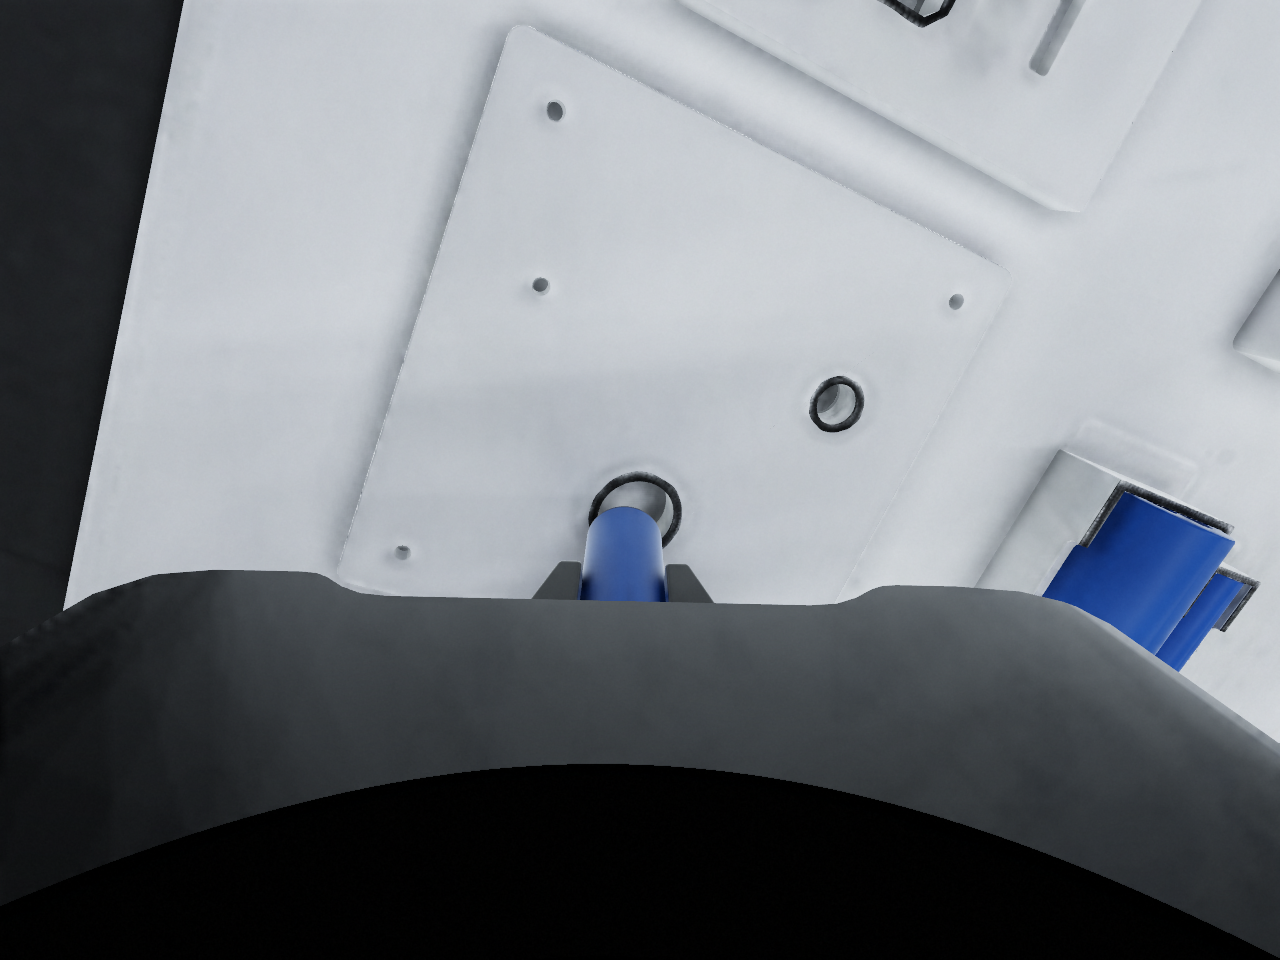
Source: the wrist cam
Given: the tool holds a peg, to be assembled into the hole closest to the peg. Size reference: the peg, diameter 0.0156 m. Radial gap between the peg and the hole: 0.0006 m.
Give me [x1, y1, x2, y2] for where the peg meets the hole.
[530, 460, 720, 650]
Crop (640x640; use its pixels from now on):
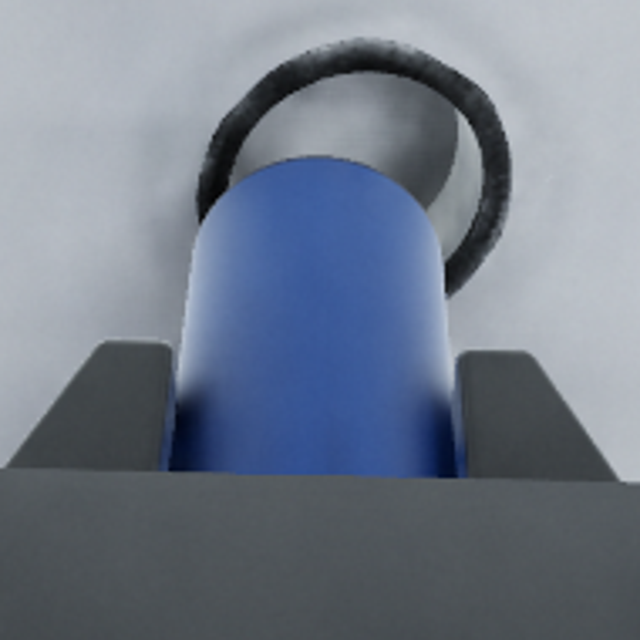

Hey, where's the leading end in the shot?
(317, 267)

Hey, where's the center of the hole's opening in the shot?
(357, 193)

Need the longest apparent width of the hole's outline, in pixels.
264

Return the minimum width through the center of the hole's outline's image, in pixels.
231

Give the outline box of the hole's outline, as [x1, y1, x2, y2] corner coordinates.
[228, 72, 485, 310]

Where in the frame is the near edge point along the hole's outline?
(312, 82)

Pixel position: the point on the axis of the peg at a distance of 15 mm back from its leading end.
(314, 383)

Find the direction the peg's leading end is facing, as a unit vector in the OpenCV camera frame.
[-0.01, -0.37, 0.93]

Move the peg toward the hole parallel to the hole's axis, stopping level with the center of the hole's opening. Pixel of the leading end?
(301, 225)

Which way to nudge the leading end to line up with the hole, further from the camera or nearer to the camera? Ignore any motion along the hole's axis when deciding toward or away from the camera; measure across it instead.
Nearer

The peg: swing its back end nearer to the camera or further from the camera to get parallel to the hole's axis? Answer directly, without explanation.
Further

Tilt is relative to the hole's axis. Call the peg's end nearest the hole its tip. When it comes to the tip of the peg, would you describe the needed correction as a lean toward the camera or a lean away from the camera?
Toward

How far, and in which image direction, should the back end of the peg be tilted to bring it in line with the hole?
10° to the right

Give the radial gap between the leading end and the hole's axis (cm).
0.42
